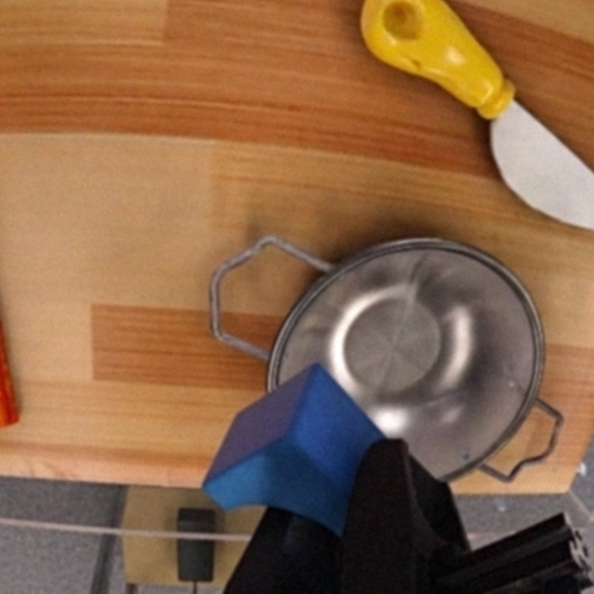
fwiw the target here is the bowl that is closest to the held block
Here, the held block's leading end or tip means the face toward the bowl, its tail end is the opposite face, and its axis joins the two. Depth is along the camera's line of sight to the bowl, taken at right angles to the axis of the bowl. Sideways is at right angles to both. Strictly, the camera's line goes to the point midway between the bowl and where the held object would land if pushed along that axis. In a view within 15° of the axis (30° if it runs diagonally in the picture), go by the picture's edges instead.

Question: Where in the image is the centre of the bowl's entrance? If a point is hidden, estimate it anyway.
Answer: [415, 383]
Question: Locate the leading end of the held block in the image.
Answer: [346, 463]
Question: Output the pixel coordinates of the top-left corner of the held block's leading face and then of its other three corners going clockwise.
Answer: [233, 414], [317, 357], [452, 508], [368, 545]
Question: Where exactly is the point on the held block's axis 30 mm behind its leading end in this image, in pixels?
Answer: [328, 545]
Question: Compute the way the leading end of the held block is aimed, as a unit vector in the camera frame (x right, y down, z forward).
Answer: [0.18, -0.54, 0.82]
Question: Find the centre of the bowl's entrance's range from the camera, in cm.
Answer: 19.2 cm
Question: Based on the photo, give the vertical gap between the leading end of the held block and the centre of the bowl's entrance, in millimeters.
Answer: 36.5 mm
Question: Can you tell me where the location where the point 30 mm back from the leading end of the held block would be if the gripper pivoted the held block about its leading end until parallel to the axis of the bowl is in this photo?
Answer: [368, 538]
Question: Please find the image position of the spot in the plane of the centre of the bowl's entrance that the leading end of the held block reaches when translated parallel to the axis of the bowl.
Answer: [326, 397]
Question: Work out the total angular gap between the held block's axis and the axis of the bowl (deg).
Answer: 18°
